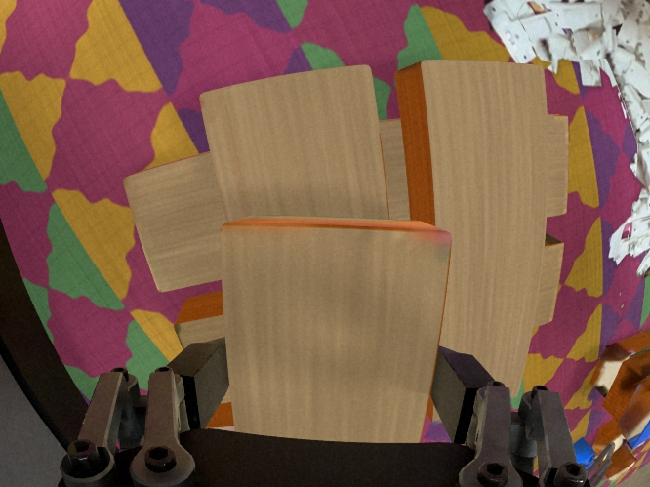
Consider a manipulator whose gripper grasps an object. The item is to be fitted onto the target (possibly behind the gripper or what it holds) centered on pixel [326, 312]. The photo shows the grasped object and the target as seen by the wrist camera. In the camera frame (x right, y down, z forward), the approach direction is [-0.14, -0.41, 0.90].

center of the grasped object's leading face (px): (332, 335)
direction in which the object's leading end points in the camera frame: [0.04, -0.24, 0.97]
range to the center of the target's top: 18.6 cm
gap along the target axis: 23.8 mm
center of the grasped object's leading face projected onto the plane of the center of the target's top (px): (325, 310)
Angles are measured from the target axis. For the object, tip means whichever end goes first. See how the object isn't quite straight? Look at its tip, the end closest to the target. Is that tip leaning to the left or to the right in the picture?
Right
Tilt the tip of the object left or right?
Left
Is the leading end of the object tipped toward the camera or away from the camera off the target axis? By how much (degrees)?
away, 12.5°
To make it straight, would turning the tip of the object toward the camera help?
Yes
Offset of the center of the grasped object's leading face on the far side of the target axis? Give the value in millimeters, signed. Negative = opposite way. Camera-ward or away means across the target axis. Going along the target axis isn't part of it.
-0.9
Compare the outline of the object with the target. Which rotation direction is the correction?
Counterclockwise
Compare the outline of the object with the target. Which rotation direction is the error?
Clockwise
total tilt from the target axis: 14.4°
